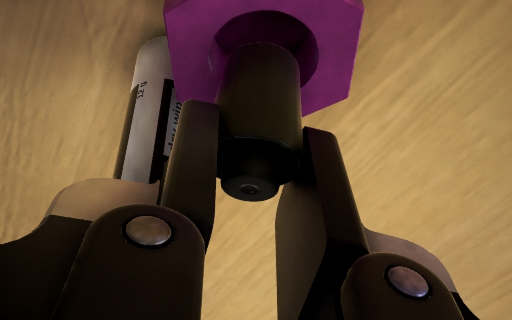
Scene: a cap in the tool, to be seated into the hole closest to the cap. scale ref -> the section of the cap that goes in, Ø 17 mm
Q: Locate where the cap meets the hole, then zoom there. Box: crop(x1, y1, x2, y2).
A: crop(160, 0, 440, 280)
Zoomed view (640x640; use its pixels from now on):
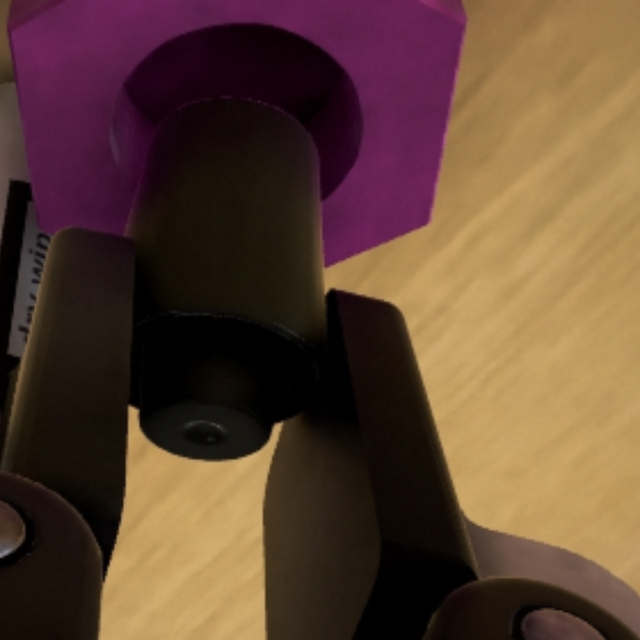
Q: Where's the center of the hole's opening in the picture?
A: (236, 136)
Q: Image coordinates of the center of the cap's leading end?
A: (233, 156)
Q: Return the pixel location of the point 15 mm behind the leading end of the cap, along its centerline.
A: (218, 296)
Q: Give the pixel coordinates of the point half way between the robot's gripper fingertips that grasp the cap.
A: (197, 370)
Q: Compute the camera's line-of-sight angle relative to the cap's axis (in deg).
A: 48
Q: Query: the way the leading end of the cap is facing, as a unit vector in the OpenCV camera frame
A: [0.09, -0.85, 0.52]
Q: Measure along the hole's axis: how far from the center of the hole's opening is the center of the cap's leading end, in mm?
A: 3.2 mm
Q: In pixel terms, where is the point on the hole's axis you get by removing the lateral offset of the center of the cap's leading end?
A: (237, 158)
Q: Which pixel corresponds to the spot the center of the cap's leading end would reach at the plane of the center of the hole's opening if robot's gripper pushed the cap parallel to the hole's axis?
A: (232, 134)
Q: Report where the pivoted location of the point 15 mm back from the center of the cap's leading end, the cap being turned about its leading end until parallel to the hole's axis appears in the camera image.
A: (239, 273)
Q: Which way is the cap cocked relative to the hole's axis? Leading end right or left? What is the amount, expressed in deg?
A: 7° right
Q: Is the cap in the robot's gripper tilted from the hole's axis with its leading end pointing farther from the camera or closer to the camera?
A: Closer
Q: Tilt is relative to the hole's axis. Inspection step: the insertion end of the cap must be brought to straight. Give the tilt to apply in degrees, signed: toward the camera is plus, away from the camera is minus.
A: -11°
